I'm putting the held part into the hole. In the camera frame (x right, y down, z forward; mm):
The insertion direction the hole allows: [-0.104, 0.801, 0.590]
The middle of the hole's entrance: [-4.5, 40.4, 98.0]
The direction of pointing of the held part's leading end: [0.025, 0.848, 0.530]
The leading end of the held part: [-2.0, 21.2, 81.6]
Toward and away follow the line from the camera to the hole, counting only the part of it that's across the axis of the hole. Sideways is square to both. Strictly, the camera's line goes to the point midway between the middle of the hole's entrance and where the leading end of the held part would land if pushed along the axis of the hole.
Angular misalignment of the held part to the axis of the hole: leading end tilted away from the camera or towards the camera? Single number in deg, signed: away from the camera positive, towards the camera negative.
-3.7
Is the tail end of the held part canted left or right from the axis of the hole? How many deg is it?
left, 7.7°
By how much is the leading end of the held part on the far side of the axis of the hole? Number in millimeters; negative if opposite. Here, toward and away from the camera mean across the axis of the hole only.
-1.8
